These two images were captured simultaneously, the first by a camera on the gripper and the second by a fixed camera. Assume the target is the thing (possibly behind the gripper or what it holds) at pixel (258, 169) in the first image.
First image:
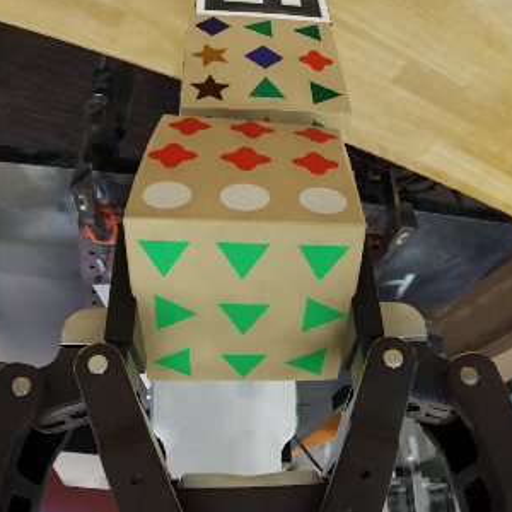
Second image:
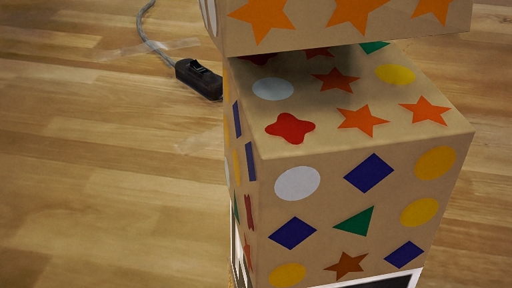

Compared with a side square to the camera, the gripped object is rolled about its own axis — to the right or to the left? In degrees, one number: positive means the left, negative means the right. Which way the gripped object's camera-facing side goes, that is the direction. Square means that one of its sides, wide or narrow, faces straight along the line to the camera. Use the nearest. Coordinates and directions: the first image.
-7
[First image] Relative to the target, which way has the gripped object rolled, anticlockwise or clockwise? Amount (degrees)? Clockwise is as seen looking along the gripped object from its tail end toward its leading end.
Clockwise, 1°
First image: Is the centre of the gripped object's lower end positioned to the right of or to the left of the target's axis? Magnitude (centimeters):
Left, 0.62 cm
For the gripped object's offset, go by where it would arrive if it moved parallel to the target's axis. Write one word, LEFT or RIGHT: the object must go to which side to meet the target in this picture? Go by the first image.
RIGHT
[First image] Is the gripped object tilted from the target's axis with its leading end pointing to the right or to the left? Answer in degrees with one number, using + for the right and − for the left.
-1
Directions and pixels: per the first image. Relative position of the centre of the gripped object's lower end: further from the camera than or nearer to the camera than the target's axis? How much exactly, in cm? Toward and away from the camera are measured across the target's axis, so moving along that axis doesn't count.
Nearer, 0.36 cm
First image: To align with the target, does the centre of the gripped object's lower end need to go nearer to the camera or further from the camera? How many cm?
Further, 0.36 cm
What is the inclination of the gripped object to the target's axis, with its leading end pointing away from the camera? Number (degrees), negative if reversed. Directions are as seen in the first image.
19
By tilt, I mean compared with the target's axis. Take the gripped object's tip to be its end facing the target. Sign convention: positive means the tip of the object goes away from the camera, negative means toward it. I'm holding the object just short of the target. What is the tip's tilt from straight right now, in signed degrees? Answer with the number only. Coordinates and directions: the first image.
19
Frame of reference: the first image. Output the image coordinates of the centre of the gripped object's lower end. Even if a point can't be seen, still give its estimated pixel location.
(242, 196)
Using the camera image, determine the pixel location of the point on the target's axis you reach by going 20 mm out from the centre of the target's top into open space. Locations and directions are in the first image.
(261, 214)
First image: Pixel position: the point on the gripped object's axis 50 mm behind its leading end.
(245, 296)
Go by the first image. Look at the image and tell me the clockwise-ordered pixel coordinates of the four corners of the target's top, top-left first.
(178, 107), (354, 115), (321, 220), (180, 216)
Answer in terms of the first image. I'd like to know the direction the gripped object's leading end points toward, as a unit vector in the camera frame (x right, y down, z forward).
[-0.04, -0.59, 0.81]
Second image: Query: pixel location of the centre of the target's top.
(335, 80)
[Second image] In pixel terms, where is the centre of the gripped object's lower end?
(315, 29)
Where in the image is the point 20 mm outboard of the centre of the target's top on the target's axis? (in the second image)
(345, 14)
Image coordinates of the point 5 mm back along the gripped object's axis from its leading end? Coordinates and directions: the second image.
(315, 10)
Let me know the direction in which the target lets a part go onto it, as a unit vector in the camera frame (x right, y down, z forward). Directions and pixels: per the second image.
[-0.03, 0.77, 0.64]
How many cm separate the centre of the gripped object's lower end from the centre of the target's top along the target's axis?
1.48 cm
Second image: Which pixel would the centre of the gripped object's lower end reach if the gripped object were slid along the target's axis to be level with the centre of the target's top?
(310, 77)
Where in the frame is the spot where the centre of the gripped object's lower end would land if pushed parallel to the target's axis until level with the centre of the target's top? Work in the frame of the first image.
(241, 163)
